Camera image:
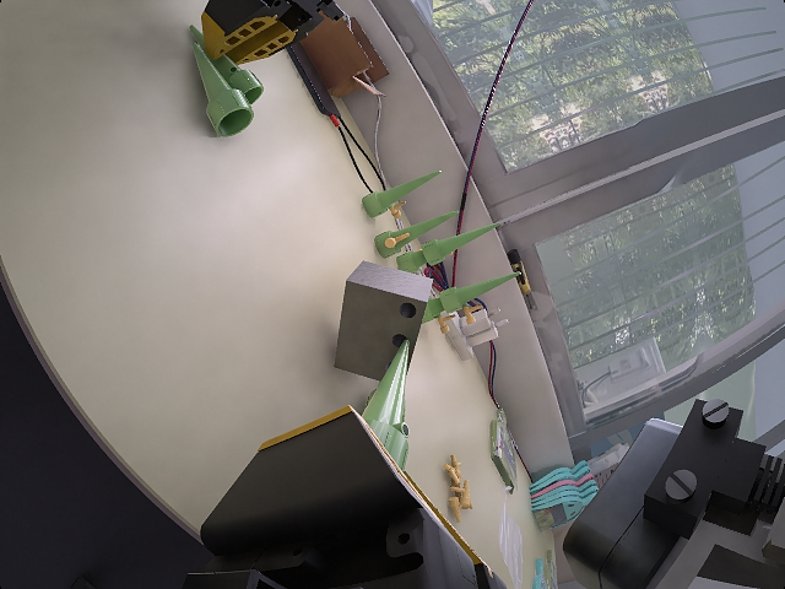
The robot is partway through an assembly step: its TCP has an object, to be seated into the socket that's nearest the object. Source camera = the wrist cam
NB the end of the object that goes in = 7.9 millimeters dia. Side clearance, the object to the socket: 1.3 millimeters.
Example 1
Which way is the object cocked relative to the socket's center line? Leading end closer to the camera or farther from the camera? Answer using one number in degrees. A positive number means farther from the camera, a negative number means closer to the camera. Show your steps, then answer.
If it were straight, the object would be seen about 33° from end-on
It's seen about 33° from end-on
Its rear end leans 33 - 33 = 0°
Answer: 0
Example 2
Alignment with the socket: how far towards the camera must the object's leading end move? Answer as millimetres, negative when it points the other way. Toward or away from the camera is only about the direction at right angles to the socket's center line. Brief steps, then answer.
Leading end at (406, 341), socket at (399, 341)
Gap along the axis ≈ 1.4 mm
Pushed straight in, it lands at (406, 340)
Its miss has a component of 3.1 px closer to the camera
Scale that way ≈ 1.33 px/mm
Offset = 3.1 / 1.33 = 2.3 mm
Answer: -2.3
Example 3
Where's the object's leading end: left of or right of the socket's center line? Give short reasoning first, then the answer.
Leading end at (406, 341), socket at (399, 341)
Gap along the axis ≈ 1.4 mm
Pushed straight in, it lands at (406, 340)
Its miss has a component of 6.3 px right
Scale that way ≈ 1.59 px/mm
Offset = 6.3 / 1.59 = 4.0 mm
Answer: right
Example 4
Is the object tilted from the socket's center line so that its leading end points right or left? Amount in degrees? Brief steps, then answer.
Leading end at (406, 341)
50 mm back along its center line: (390, 393)
If it were straight, that would be at (390, 392)
The difference has a component of 0.2 px left
At about 2.0 px/mm, that's 0.2 / 2.0 = 0.1 mm
Its rear end leans asin(0.1 / 50) = 0° that way
Answer: 0°
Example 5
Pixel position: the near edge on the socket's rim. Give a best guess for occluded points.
(402, 334)
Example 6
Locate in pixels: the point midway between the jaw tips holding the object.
(374, 451)
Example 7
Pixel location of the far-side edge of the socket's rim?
(397, 347)
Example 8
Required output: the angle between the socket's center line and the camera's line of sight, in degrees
33
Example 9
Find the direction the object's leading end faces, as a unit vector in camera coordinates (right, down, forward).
[0.20, -0.40, 0.89]
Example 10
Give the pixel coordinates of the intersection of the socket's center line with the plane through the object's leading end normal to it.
(399, 342)
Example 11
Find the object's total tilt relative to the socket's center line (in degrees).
0
